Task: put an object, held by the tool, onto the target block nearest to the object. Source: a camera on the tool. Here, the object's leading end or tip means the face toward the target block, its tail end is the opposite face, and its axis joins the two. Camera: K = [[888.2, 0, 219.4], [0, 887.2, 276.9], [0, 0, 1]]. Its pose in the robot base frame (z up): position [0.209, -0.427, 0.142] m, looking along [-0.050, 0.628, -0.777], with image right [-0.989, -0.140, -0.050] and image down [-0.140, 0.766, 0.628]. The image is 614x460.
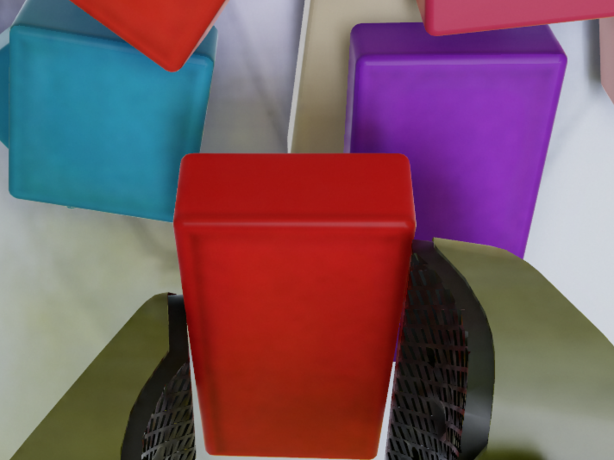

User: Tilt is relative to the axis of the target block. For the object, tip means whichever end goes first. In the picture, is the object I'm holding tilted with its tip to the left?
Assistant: No

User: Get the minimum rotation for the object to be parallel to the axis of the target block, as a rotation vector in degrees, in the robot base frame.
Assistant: [12, 1, 0]

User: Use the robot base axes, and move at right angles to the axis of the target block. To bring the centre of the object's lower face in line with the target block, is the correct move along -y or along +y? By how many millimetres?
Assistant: -y, 7.6 mm

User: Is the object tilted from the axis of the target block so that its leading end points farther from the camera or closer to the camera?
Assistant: Closer

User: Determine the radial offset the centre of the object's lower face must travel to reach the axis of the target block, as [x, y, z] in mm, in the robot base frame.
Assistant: [-22.3, -7.6, 0.0]

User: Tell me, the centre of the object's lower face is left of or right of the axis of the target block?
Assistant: Left

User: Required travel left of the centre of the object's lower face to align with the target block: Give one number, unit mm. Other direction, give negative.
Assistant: -23.5

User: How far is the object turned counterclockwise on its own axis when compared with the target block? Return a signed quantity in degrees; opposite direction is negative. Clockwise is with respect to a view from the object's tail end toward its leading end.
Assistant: 0.5
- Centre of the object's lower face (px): [292, 293]
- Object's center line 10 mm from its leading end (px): [291, 347]
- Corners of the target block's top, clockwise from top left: [354, 55], [574, 53], [502, 366], [335, 365]
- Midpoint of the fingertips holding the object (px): [292, 310]
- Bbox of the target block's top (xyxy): [335, 53, 574, 366]
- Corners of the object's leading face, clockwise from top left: [180, 148], [410, 148], [373, 397], [210, 394]
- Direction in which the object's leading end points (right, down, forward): [0.06, -0.78, 0.63]
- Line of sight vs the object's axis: 51.9°
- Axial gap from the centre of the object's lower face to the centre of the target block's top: 11.4 mm
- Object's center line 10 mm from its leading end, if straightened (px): [293, 337]
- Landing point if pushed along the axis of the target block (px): [291, 248]
